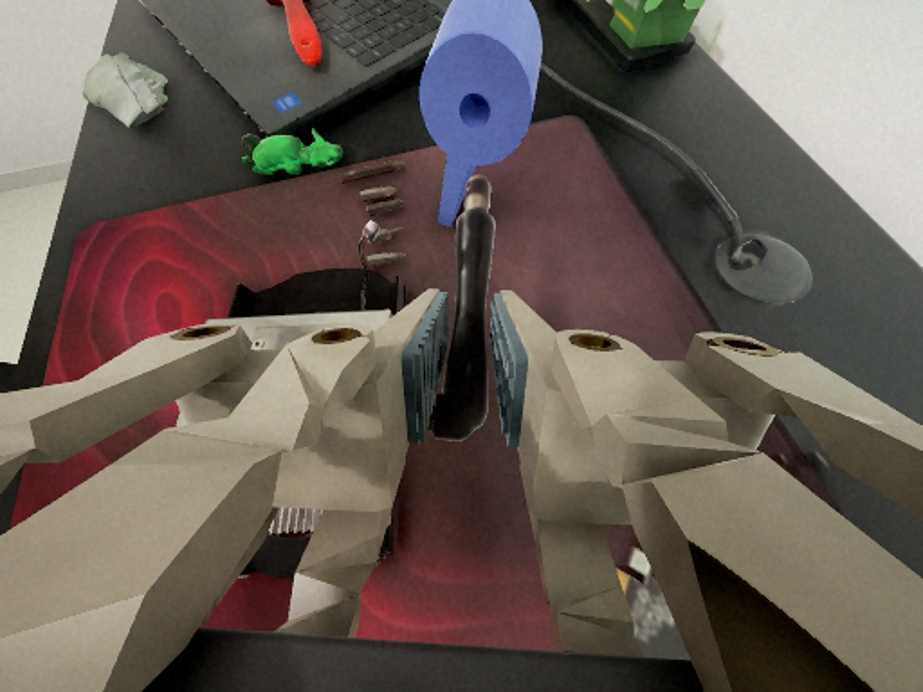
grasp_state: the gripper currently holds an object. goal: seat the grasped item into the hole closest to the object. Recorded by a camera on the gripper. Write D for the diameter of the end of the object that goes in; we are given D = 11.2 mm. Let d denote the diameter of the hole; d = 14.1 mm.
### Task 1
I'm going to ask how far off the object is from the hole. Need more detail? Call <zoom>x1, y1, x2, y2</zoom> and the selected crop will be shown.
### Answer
<zoom>390, 40, 590, 240</zoom>
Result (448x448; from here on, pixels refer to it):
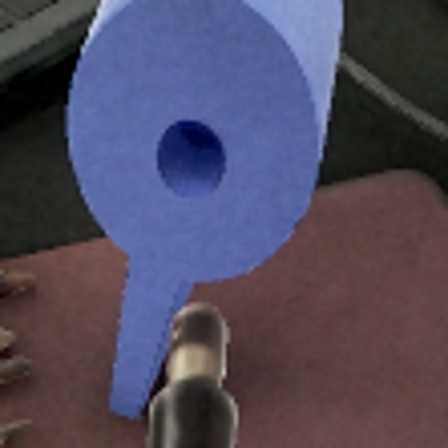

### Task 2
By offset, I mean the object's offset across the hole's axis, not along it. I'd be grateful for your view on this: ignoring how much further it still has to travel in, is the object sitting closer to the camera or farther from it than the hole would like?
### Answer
farther

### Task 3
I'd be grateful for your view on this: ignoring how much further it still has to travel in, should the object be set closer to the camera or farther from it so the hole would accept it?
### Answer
closer

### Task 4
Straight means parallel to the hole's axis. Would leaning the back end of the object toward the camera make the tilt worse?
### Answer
Yes

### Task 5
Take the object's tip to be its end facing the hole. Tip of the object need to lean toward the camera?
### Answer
Yes

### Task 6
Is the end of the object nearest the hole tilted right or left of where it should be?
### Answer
left

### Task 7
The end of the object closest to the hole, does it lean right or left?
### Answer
It leans left.

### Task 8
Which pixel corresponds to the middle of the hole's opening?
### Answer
(190,161)

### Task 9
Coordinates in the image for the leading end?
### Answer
(199,323)

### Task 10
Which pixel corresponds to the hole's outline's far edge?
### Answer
(182,198)

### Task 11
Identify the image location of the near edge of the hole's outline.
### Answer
(199,121)

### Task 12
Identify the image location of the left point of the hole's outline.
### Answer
(157,149)

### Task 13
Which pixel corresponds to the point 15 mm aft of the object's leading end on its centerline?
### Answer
(194,380)

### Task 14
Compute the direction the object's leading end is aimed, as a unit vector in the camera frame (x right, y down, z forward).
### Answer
[0.08, -0.93, 0.35]

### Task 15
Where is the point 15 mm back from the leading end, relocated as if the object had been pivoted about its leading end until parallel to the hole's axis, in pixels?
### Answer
(185,381)

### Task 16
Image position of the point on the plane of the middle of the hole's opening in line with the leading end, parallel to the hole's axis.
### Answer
(225,213)

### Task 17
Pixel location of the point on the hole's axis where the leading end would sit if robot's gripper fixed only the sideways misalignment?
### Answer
(160,275)
